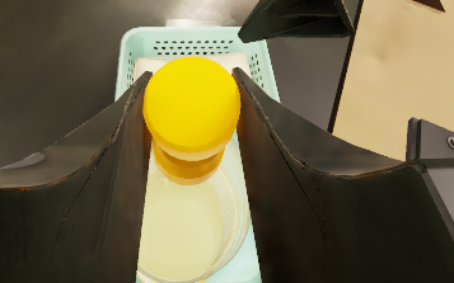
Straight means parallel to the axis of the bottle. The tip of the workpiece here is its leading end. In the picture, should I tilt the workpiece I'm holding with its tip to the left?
Yes
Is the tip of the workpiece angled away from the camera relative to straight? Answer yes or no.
yes
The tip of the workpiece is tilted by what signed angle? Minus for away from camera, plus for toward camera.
-9°
